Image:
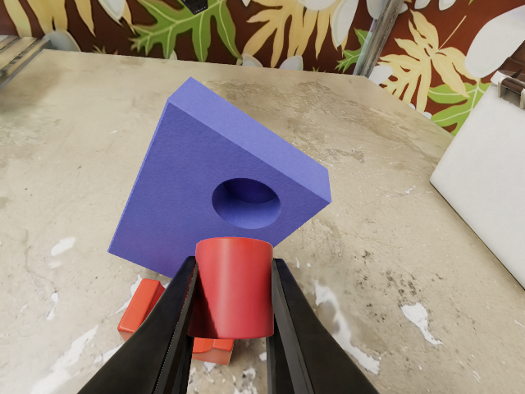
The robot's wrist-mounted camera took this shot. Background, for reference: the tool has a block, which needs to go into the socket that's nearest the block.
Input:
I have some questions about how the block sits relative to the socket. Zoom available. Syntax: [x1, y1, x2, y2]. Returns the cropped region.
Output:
[90, 114, 370, 394]
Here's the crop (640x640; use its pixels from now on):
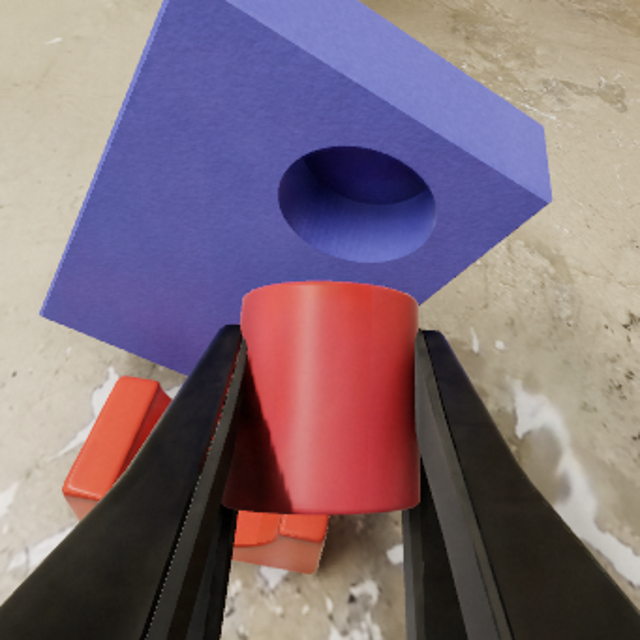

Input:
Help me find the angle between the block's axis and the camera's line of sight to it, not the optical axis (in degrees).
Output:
78

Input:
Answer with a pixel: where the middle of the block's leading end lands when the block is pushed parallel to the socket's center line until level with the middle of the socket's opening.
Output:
[354, 209]

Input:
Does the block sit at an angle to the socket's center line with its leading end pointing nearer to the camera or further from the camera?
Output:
Nearer

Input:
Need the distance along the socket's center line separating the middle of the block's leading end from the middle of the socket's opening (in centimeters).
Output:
2.25

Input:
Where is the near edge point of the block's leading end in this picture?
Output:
[345, 280]

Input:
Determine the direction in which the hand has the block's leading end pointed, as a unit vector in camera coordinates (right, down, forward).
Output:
[0.01, -0.92, 0.39]

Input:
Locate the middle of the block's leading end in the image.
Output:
[332, 301]

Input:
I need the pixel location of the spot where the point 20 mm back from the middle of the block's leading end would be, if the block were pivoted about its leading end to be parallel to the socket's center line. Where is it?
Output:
[304, 413]

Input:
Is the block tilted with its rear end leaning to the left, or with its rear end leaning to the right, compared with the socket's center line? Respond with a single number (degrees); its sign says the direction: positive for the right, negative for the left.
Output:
11

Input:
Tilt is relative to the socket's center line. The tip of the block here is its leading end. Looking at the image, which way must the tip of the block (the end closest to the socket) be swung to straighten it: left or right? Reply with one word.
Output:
right

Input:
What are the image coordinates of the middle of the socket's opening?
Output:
[356, 209]
